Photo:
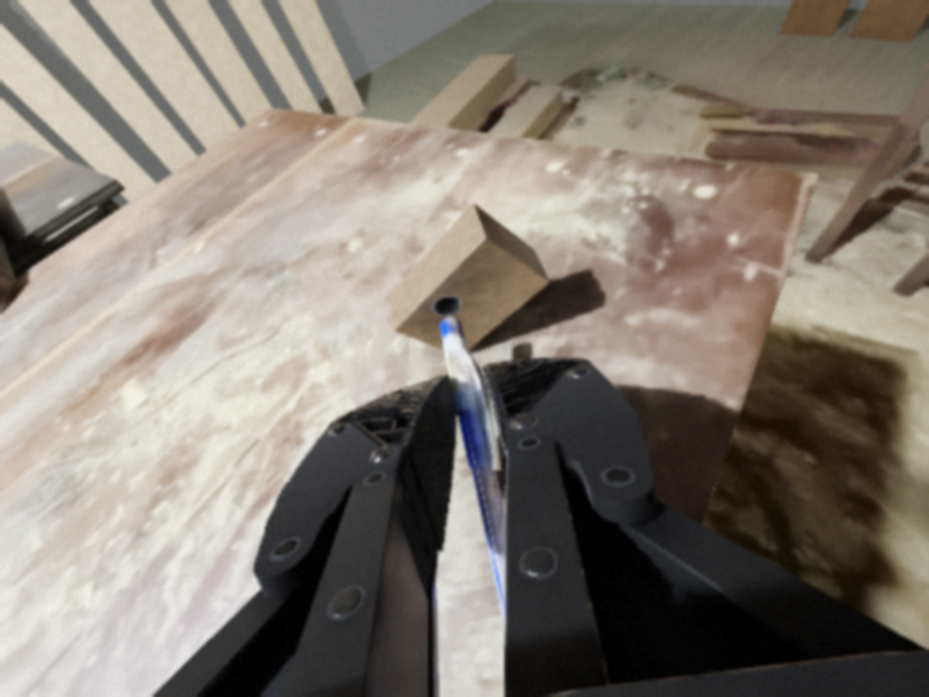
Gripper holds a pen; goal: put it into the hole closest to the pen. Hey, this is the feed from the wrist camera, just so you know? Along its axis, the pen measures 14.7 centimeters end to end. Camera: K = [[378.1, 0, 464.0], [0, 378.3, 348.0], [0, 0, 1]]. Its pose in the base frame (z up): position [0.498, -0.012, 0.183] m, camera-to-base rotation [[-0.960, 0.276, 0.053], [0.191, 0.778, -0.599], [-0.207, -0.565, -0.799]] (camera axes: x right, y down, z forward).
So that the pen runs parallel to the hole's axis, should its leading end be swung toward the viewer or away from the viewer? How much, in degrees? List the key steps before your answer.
If it were straight, the pen would be seen about 48° from end-on
It's seen about 60° from end-on
Its back end leans 60 - 48 = 12° away from the viewer, so its leading end points toward the viewer
=> away, 12 degrees

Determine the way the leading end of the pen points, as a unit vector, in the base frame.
[-0.03, -0.98, 0.19]

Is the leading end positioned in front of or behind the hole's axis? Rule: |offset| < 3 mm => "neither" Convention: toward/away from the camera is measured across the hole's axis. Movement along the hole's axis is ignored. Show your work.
Leading end at [449, 320], hole at [447, 306]
Gap along the axis ≈ 6.1 mm
Pushed straight in, it lands at [447, 309]
Its miss has a component of 2.9 px away from the viewer
Scale that way ≈ 1.65 px/mm
Offset = 2.9 / 1.65 = 1.8 mm
=> neither

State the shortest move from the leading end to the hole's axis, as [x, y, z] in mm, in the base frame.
[-0.3, 0.0, 1.7]
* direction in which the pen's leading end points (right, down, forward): [-0.20, -0.88, 0.43]
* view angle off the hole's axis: 46 degrees
